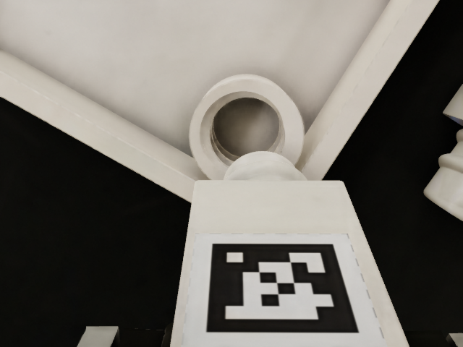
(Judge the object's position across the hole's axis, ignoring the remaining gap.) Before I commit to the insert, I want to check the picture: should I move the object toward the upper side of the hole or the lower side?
Move it toward the upper side in the picture.
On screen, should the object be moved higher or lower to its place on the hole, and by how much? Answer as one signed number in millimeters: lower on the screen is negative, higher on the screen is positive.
+10.9 mm
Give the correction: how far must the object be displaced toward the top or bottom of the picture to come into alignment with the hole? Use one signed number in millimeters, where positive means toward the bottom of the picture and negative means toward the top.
-10.9 mm
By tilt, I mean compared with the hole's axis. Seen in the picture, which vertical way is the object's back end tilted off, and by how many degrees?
Down, 13°
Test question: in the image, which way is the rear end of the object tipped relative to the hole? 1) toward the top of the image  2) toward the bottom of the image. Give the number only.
2
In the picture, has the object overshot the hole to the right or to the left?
It has overshot to the right.
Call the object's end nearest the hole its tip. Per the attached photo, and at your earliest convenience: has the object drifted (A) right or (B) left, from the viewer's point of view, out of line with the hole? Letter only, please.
A
